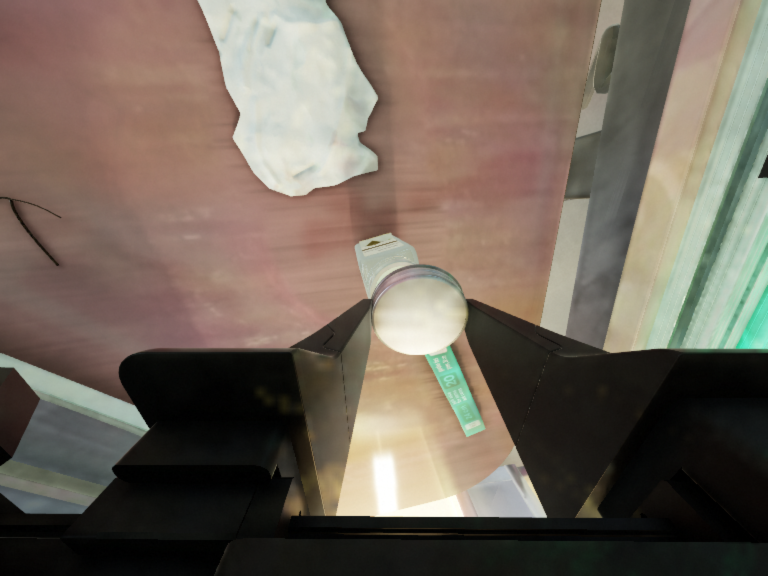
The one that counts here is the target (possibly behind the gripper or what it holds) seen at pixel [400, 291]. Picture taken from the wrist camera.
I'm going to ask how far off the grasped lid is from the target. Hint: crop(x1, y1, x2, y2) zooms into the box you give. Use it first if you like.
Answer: crop(340, 210, 520, 390)
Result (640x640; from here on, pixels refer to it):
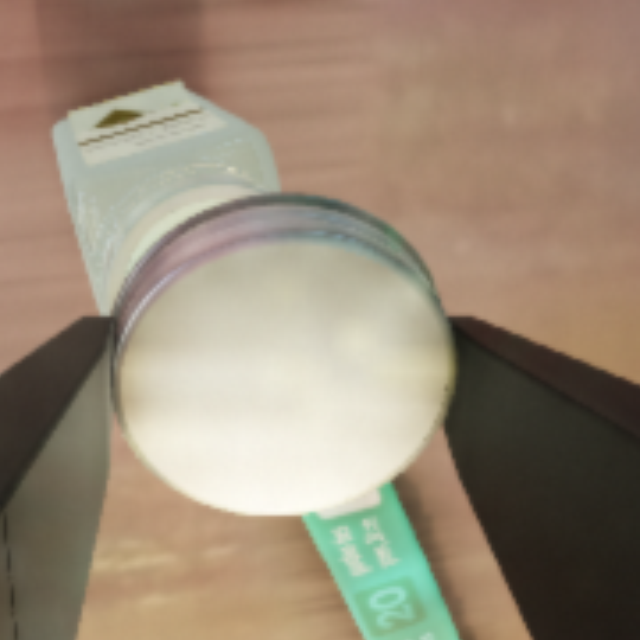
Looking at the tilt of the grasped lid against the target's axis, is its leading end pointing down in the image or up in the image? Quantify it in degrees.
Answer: Up, 8°
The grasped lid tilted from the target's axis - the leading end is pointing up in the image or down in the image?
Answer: Up
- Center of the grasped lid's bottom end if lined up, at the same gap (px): (273, 377)
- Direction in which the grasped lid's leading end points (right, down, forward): [0.02, -0.46, 0.89]
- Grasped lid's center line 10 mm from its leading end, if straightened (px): (296, 378)
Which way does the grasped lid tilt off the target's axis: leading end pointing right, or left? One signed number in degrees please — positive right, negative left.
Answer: 10
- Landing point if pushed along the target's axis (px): (214, 263)
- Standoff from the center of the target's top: 34.9 mm
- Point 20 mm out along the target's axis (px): (245, 334)
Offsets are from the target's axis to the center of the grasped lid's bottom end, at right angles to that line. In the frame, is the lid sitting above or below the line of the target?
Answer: Above
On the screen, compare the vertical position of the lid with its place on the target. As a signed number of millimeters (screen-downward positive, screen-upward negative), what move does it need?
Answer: +5.0 mm
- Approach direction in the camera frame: [-0.16, -0.33, 0.93]
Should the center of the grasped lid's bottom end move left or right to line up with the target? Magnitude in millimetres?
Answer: Right, 0.3 mm
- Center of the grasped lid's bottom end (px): (273, 344)
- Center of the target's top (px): (215, 289)
